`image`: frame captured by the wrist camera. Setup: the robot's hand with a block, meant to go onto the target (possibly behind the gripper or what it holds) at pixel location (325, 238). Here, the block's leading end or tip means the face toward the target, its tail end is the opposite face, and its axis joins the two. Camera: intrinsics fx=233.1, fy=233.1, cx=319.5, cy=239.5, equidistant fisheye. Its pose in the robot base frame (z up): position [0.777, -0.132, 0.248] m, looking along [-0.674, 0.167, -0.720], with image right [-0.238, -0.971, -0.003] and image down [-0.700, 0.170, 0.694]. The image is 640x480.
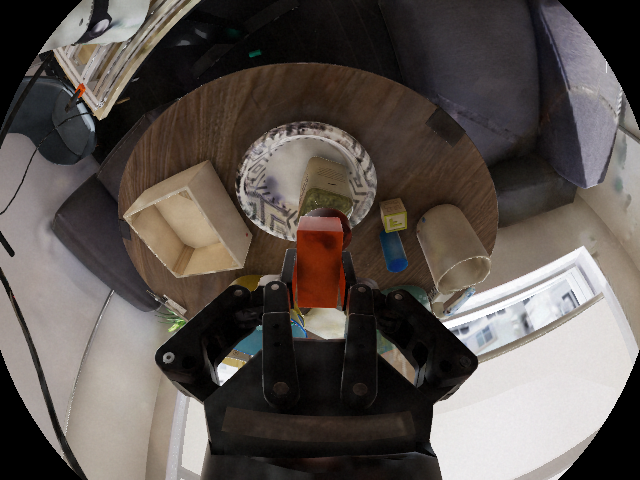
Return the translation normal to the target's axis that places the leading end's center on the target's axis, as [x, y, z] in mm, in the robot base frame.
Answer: [-1.2, -5.3, 0.0]
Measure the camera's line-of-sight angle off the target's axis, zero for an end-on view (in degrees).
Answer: 44°
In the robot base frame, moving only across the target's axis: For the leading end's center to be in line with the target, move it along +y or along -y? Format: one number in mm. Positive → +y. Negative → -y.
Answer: -5.3
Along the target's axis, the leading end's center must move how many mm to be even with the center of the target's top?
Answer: 16.9 mm
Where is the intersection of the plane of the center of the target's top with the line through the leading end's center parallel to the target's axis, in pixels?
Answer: (318, 238)
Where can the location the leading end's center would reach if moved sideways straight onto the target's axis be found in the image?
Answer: (325, 253)
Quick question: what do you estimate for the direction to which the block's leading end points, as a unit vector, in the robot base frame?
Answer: [-0.34, 0.09, -0.94]
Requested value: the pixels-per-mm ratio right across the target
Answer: 1.2
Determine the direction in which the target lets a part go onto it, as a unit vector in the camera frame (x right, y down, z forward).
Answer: [0.00, -0.69, 0.72]
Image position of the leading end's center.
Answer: (318, 253)
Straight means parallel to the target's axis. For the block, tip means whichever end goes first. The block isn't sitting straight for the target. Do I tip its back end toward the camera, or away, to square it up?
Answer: Away
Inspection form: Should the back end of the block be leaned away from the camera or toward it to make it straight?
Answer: The back end should be leaned 20° away from the camera.
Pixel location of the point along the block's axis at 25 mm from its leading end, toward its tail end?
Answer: (318, 270)
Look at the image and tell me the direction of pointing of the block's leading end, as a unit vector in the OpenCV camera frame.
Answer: [0.00, -0.40, 0.92]
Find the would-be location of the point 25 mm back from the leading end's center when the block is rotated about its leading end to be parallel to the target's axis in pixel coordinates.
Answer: (318, 280)
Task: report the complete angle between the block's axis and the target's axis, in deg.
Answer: 20°
